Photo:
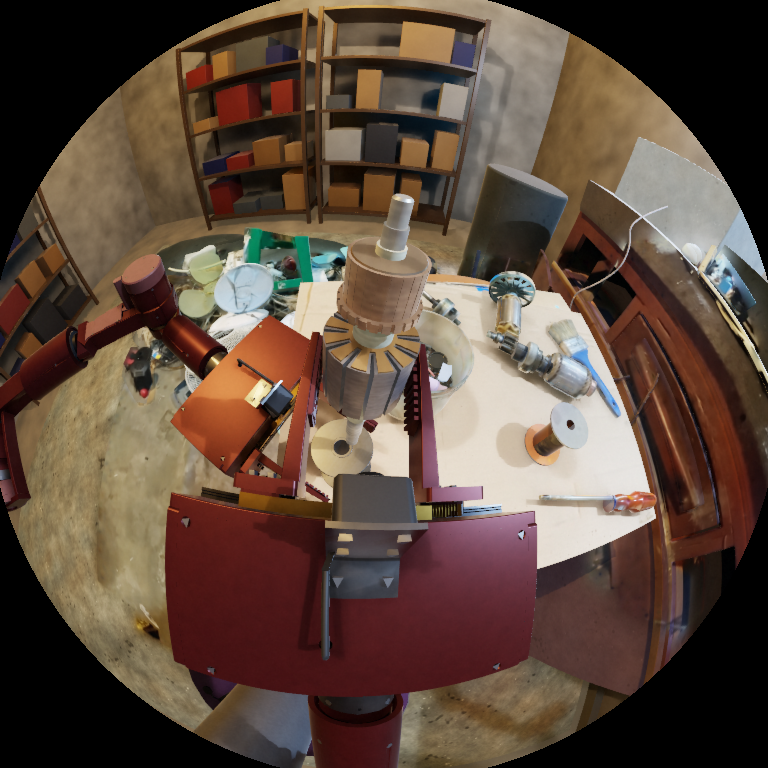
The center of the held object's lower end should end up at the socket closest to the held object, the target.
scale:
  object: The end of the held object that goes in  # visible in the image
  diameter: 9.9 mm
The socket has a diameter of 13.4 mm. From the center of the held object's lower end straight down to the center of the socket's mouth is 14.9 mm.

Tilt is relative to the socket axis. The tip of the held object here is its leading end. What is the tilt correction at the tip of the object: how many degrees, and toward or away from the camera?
2° away from the camera
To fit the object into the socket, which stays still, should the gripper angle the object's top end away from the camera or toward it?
Angle the top end 2 degrees toward the camera.
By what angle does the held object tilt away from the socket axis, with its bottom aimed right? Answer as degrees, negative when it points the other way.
-6
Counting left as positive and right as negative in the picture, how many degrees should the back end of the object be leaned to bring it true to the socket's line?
6°
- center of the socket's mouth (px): x=341, y=447
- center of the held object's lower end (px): x=351, y=440
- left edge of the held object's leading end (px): x=345, y=440
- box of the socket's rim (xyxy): [333, 440, 349, 454]
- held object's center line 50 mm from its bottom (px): x=357, y=410
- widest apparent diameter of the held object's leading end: 12 px
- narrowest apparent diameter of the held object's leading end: 11 px
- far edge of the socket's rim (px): x=340, y=440
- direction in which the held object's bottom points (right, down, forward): [-0.18, 0.57, 0.80]
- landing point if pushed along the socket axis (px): x=352, y=446
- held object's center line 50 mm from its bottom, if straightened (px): x=349, y=413
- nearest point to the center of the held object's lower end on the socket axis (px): x=340, y=441
